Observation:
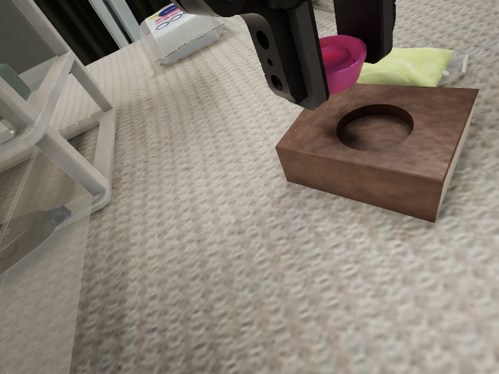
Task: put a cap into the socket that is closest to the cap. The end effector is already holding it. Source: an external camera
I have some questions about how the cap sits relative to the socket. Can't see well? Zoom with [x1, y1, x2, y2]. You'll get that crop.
[190, 0, 460, 270]
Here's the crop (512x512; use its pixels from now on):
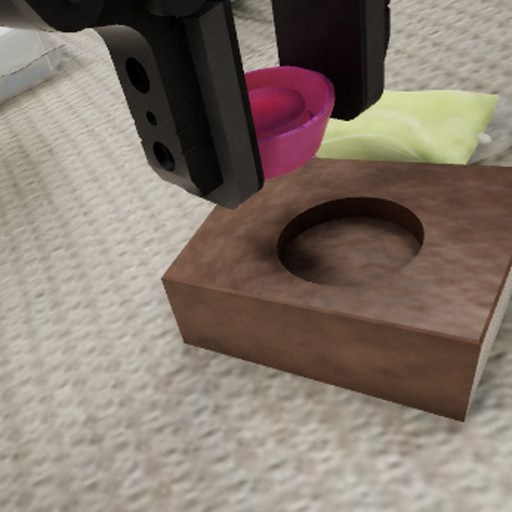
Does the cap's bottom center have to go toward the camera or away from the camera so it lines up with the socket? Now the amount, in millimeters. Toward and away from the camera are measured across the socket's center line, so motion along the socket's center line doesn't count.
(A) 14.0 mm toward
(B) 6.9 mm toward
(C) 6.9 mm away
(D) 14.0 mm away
B
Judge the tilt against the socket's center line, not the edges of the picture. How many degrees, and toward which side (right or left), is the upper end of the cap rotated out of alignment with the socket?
3° to the right
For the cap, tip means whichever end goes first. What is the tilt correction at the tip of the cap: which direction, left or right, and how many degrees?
Right, 3°
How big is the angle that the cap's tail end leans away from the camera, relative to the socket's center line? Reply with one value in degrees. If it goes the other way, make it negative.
-3
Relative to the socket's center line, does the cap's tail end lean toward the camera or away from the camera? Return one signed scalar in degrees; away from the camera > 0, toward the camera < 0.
-3
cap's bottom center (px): [263, 146]
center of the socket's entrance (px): [346, 238]
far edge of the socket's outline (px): [340, 198]
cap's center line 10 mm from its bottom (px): [259, 105]
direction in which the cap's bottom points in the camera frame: [0.29, 0.60, 0.75]
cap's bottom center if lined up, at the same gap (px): [343, 147]
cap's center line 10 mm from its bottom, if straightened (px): [257, 105]
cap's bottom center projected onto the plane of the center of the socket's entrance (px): [275, 231]
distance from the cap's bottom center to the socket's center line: 17.8 mm
